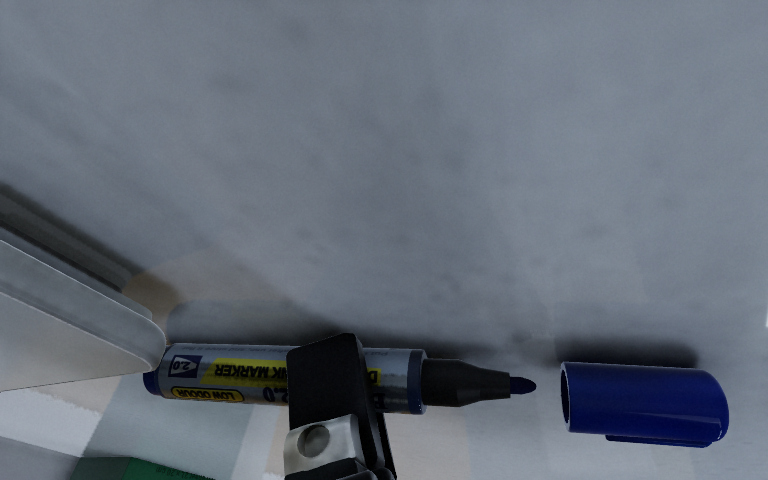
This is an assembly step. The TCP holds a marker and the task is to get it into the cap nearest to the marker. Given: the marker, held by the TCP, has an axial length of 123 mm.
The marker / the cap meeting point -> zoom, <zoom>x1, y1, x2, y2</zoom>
<zoom>410, 250, 610, 450</zoom>
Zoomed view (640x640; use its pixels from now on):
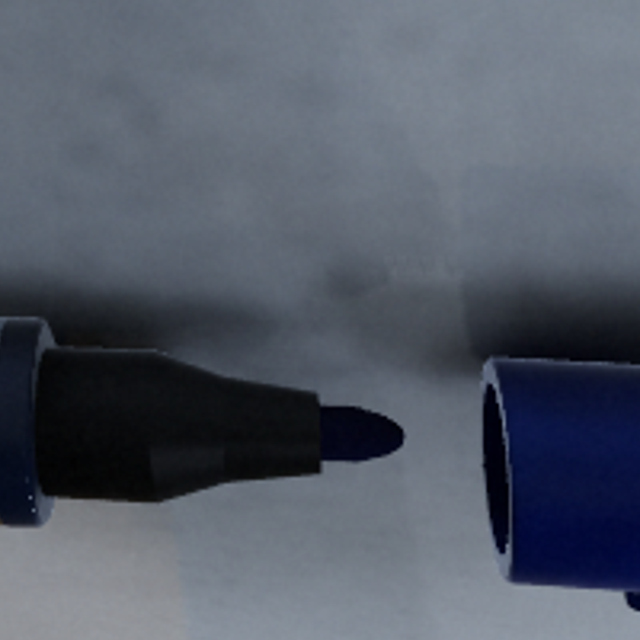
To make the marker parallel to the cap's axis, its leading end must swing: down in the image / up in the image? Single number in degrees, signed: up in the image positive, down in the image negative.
-1
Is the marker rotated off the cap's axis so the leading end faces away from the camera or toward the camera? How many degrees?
1° toward
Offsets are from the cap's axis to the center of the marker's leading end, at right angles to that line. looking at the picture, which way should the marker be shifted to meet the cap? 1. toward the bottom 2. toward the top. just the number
1
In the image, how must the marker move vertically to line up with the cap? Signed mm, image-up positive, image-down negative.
-2.1 mm
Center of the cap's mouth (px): (495, 467)
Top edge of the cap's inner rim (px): (489, 382)
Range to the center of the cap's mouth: 13.2 cm
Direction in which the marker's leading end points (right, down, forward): [0.97, -0.04, -0.25]
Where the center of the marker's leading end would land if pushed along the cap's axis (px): (494, 441)
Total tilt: 1°
